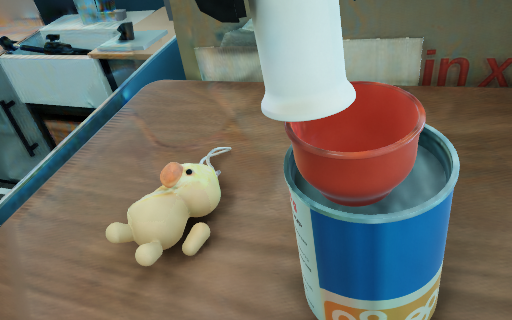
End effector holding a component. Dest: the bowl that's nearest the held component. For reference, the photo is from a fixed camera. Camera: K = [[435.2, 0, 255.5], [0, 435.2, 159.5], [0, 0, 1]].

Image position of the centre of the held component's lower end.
[307, 102]
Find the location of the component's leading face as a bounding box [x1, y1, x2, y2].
[261, 84, 355, 122]
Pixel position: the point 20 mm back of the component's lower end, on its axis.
[298, 38]
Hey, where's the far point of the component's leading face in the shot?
[309, 86]
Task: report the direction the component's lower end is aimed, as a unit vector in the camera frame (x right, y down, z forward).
[0.19, 0.87, 0.46]
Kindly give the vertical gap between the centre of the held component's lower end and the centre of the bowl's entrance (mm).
12.1
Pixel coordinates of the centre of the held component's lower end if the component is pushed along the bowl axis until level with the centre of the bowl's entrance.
[311, 133]
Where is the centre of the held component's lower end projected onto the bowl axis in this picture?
[351, 82]
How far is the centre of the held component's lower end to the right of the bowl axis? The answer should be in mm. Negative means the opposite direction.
-14.0
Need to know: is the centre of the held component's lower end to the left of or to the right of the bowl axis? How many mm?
14.0 mm left
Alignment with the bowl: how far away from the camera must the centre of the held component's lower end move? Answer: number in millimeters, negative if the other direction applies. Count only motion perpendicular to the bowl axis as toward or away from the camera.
10.2
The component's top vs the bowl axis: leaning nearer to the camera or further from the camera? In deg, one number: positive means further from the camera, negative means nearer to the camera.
9
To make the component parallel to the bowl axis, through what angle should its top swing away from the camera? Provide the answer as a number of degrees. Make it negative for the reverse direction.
-9
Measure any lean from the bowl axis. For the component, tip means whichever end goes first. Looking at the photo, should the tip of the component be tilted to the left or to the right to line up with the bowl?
To the left.
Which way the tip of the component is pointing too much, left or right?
It points too much to the right.
